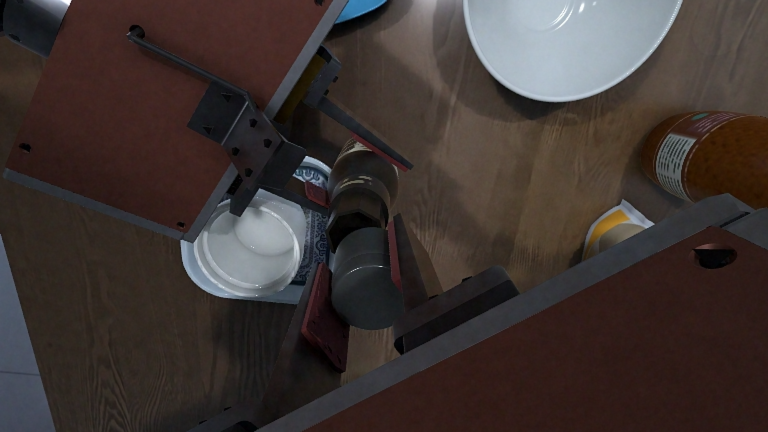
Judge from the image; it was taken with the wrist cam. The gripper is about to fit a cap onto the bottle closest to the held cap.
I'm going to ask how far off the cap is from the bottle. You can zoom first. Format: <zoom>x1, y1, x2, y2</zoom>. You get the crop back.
<zoom>280, 170, 440, 330</zoom>
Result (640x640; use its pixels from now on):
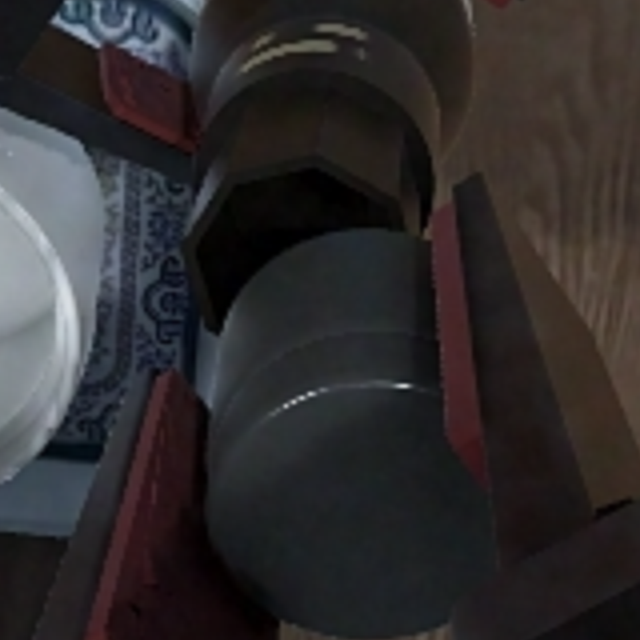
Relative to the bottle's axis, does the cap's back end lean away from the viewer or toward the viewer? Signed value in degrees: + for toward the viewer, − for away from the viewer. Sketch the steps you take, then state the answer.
If it were straight, the cap would be seen about 28° from end-on
It's seen about 32° from end-on
Its back end leans 32 - 28 = 4° away from the viewer, so its leading end points toward the viewer
So: -4
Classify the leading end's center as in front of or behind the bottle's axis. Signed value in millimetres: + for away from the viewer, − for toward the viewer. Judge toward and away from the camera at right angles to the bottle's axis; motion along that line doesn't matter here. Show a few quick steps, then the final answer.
Leading end at [367, 361], bottle at [300, 266]
Gap along the axis ≈ 5.8 mm
Pushed straight on, it lands at [369, 336]
Its miss has a component of 61.7 px away from the viewer
Scale that way ≈ 8.35 px/mm
Offset = 61.7 / 8.35 = 7.4 mm
So: 7.4
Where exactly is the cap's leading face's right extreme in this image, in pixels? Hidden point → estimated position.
[513, 372]
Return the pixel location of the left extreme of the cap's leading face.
[219, 350]
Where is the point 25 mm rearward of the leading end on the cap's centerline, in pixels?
[373, 507]
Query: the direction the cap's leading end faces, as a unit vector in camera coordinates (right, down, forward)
[-0.05, -0.42, 0.91]
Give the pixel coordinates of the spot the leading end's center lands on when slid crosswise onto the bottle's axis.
[296, 290]
